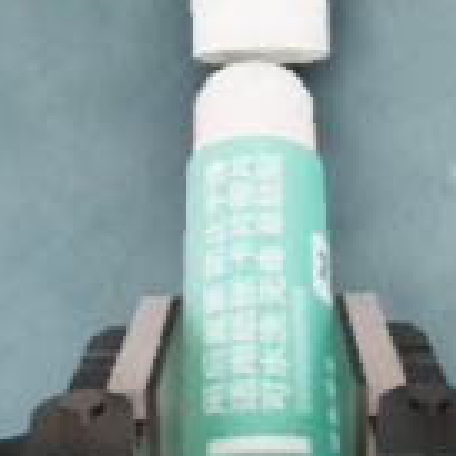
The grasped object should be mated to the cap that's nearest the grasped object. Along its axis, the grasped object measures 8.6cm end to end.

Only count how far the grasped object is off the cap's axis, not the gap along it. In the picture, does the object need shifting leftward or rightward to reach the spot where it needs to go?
It needs shifting rightward.
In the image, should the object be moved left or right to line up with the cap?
Right
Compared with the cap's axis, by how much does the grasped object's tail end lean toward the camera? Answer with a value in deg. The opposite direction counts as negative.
30
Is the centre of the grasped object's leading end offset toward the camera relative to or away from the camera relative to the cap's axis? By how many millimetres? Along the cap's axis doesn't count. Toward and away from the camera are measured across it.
Unclear from this view: somewhere between 12.0 mm toward and 9.0 mm away. A closer look or another angle would help.
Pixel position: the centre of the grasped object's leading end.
(253, 91)
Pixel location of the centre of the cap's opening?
(261, 57)
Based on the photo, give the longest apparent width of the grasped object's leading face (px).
100
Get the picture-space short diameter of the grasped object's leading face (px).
57
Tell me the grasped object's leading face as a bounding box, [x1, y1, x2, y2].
[203, 61, 303, 119]
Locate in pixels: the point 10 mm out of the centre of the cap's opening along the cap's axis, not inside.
(262, 110)
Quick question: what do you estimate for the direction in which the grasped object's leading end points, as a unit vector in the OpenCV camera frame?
[-0.03, -0.88, 0.47]
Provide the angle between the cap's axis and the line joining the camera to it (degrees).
83
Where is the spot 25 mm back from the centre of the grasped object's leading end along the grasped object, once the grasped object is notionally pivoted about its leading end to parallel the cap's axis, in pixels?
(257, 226)
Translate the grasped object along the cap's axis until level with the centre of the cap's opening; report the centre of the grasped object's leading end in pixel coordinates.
(252, 56)
